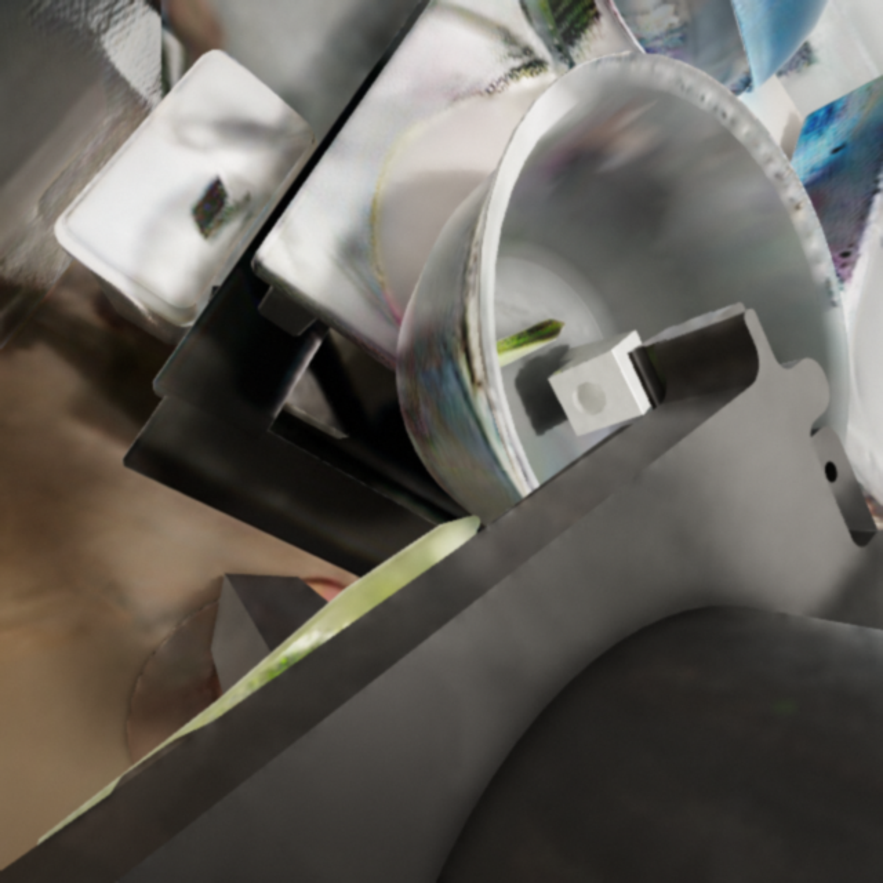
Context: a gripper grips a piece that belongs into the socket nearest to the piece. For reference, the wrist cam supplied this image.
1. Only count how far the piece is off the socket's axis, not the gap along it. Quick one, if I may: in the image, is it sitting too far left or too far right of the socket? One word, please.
right
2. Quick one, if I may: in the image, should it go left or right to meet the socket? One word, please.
left
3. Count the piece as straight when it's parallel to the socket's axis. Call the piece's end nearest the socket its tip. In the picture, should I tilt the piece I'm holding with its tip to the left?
Yes
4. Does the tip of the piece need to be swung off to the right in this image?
No.
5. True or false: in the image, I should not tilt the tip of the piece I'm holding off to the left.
False
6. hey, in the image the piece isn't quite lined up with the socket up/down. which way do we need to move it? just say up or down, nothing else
up
